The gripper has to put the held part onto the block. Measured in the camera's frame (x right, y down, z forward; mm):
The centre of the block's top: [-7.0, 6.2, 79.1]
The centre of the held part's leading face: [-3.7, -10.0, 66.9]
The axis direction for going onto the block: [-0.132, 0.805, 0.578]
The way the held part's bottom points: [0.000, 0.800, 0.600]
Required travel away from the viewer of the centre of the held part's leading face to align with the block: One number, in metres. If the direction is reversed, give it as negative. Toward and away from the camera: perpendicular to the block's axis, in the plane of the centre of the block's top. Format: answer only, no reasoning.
0.000
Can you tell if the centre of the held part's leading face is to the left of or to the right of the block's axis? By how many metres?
right, 0.001 m
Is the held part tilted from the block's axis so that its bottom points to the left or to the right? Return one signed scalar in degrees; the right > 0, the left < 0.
+8
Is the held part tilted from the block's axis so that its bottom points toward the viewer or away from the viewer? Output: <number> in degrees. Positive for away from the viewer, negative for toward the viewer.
+1
